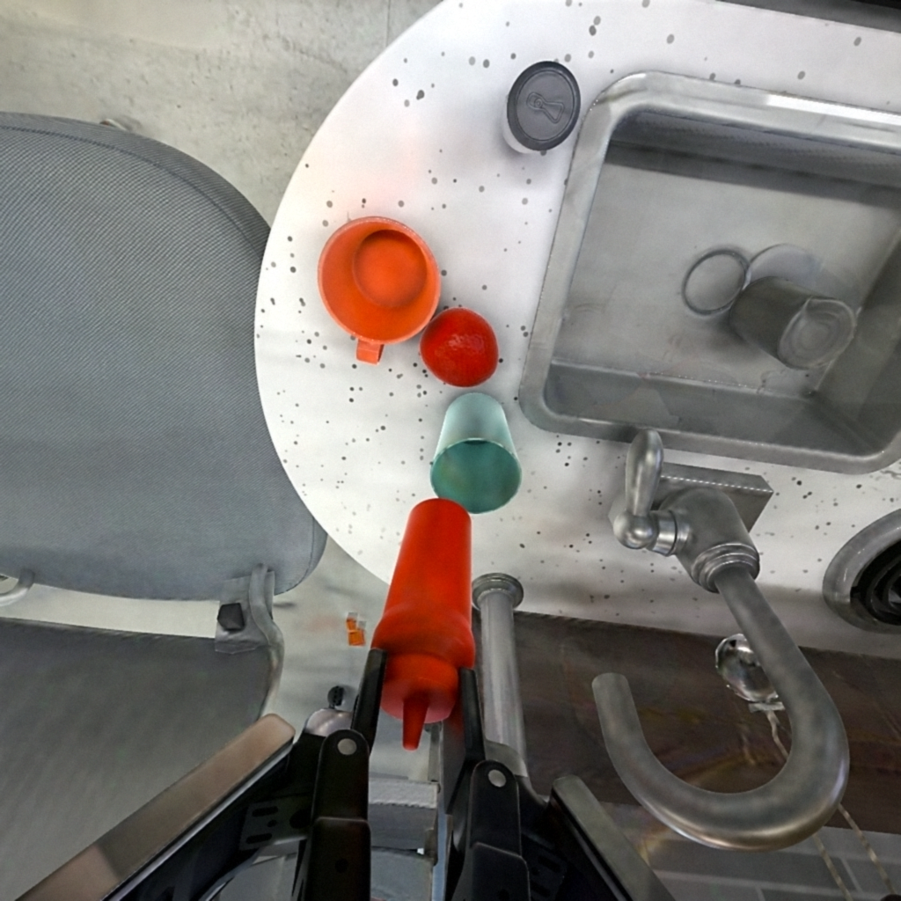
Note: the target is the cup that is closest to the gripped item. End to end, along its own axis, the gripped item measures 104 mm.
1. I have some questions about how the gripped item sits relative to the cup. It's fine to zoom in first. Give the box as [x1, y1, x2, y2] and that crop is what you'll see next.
[200, 320, 670, 790]
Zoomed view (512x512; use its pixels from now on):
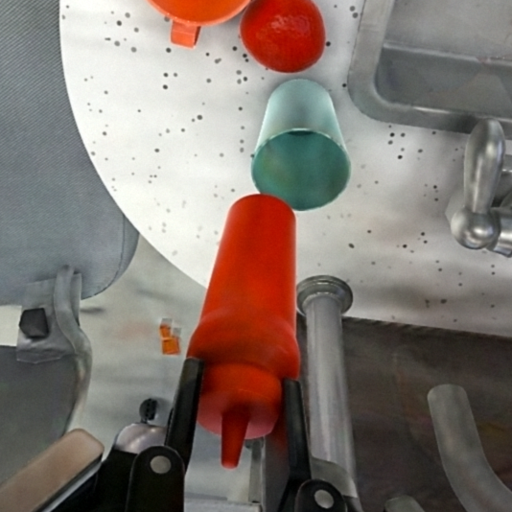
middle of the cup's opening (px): (300, 171)
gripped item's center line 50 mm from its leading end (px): (249, 309)
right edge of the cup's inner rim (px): (348, 173)
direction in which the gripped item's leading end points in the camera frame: [0.07, -0.53, 0.85]

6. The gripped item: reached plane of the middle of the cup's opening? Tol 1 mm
no
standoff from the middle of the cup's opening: 26.3 mm
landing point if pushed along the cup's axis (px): (264, 184)
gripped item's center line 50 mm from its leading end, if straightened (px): (254, 307)

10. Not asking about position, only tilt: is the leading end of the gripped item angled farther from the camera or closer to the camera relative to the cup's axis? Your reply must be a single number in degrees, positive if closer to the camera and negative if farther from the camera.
1

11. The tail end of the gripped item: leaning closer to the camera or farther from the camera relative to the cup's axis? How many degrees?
farther, 1 degree

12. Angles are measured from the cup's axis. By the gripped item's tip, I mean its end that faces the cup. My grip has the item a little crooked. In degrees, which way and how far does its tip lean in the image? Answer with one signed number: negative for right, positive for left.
-2°

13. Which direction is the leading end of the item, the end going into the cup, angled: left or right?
right

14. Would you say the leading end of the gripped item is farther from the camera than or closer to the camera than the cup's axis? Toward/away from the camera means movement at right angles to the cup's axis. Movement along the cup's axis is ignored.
farther

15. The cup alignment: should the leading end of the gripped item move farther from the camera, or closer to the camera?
closer
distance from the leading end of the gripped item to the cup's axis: 19.2 mm
